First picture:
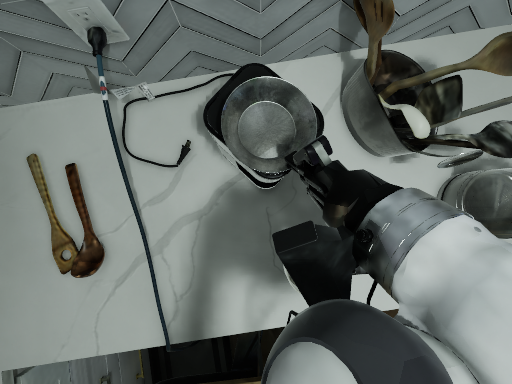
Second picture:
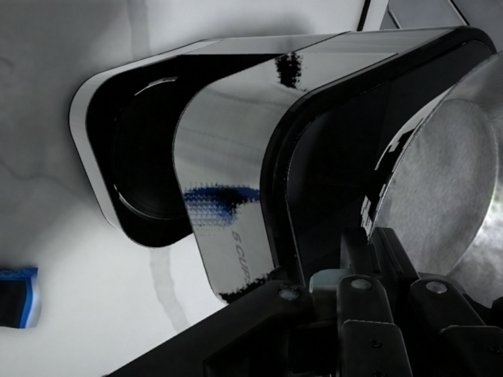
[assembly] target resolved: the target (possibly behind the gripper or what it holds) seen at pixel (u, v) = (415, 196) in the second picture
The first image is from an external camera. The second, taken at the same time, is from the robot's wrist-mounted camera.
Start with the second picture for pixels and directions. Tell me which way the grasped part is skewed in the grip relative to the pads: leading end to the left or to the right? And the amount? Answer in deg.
left, 38 degrees
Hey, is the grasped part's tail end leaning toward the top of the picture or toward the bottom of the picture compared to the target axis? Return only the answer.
down
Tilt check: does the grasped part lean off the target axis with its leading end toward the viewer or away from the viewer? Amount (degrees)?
0 degrees
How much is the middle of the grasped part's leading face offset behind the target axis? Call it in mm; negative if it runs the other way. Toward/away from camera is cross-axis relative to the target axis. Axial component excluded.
-21
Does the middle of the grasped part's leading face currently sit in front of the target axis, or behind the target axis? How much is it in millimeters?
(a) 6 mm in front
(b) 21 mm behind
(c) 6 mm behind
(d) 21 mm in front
d
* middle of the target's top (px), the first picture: (263, 121)
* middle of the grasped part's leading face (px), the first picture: (266, 130)
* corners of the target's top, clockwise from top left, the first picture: (253, 58), (329, 122), (272, 186), (197, 119)
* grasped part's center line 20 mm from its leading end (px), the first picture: (268, 126)
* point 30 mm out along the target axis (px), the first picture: (263, 114)
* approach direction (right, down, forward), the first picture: [0.01, 0.07, 1.00]
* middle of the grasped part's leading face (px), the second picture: (430, 200)
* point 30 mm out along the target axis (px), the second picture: (474, 211)
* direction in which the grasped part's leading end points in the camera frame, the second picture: [-0.57, -0.30, 0.76]
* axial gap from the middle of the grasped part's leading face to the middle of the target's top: 21 mm
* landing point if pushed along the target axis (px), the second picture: (389, 190)
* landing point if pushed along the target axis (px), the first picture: (266, 134)
